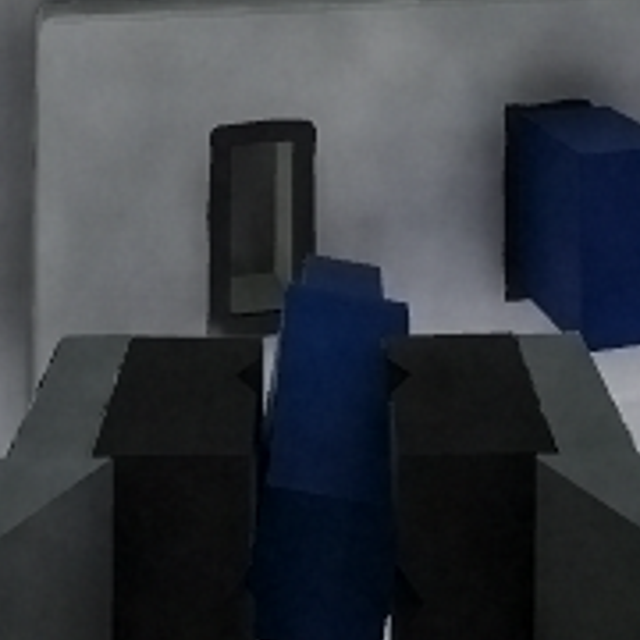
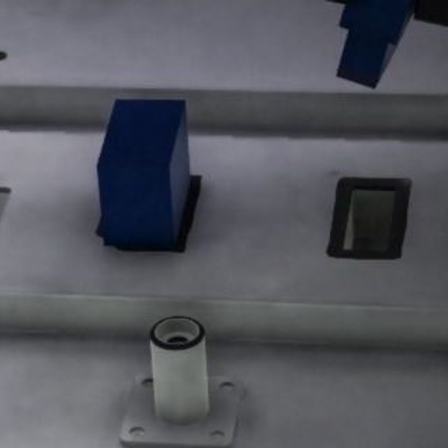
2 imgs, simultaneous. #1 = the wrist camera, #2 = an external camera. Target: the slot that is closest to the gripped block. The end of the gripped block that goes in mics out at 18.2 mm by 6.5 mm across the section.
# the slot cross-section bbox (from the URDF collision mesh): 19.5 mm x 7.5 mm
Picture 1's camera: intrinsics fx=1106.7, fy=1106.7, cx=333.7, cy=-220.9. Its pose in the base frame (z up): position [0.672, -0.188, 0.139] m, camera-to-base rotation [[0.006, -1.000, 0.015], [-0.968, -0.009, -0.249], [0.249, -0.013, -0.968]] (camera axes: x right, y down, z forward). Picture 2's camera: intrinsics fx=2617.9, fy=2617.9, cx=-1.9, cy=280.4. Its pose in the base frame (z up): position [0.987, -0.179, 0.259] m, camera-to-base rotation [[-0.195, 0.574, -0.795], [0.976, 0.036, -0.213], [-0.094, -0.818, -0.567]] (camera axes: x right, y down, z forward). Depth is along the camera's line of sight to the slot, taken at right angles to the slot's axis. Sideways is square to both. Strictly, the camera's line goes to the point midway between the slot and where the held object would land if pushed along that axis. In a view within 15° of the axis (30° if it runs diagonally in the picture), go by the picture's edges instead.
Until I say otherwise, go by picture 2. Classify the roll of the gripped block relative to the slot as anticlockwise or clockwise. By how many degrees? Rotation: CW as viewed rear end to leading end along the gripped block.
clockwise, 10 degrees

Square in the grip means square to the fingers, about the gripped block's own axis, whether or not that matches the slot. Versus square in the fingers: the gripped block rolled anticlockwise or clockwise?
clockwise

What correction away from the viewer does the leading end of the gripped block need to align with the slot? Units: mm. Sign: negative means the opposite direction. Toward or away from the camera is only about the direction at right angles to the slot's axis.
0.2

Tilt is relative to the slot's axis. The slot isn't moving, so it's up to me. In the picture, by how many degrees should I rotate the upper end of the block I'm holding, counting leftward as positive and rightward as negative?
14°

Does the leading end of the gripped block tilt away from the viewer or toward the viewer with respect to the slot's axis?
away
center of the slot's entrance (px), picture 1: (262, 228)
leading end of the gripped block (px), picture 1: (324, 366)
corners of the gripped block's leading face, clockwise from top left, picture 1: (306, 253), (380, 266), (343, 479), (268, 466)
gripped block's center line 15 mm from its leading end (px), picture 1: (323, 470)
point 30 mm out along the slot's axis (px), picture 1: (326, 360)
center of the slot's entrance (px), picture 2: (369, 217)
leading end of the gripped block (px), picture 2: (370, 55)
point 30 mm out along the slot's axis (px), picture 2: (367, 61)
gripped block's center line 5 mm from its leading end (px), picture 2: (377, 29)
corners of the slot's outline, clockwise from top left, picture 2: (352, 185), (396, 186), (387, 251), (341, 249)
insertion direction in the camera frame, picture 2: [0.09, 0.82, 0.57]
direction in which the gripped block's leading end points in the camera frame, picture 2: [-0.15, 0.78, 0.61]
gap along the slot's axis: 31.2 mm
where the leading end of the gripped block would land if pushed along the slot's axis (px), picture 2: (372, 218)
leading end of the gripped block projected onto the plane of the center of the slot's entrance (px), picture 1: (258, 228)
